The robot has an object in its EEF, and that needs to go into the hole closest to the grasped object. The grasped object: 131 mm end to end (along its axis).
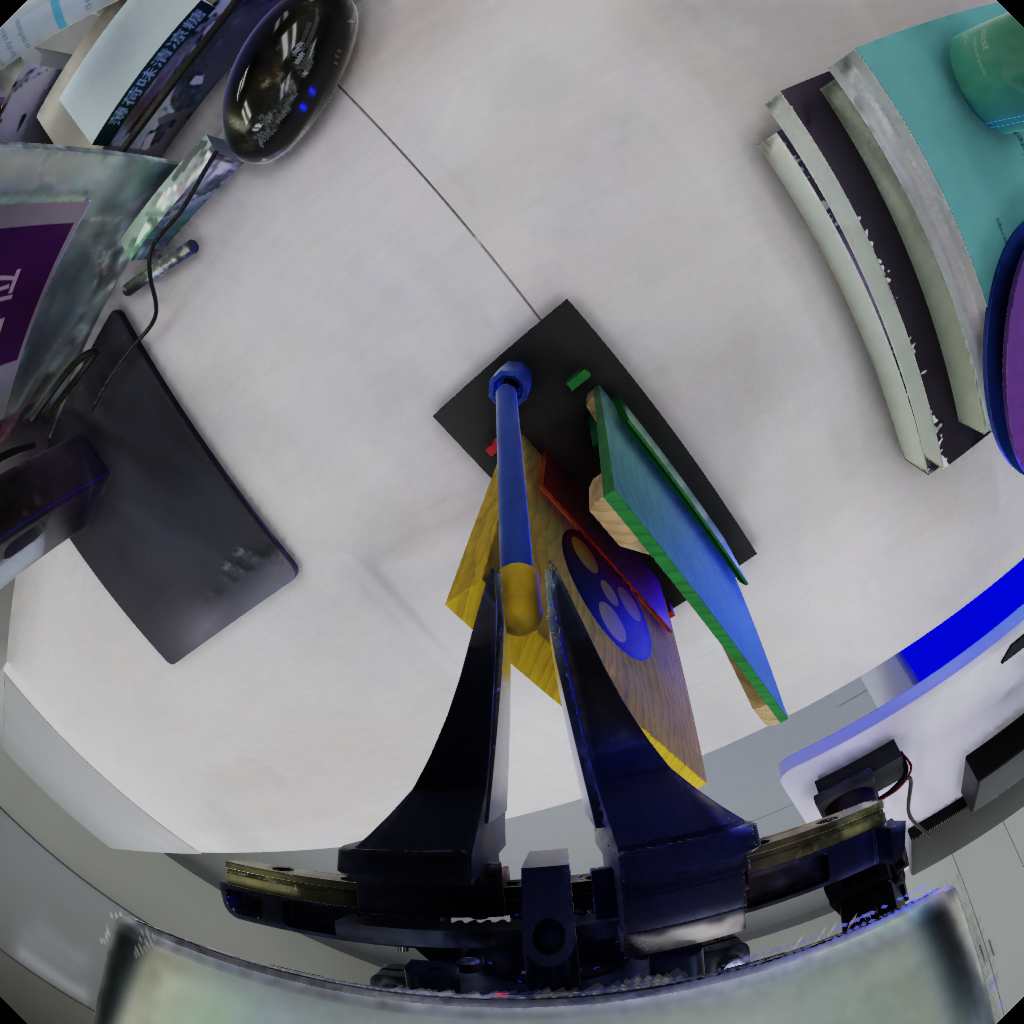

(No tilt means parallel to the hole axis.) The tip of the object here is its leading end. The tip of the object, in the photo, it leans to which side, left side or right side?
left
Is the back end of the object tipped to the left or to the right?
right
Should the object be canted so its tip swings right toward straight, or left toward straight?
Right
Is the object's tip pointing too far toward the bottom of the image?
No
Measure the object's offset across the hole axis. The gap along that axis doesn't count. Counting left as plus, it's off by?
0.8 mm
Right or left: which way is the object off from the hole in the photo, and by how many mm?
Left, 0.8 mm
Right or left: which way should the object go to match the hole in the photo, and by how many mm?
Right, 0.8 mm
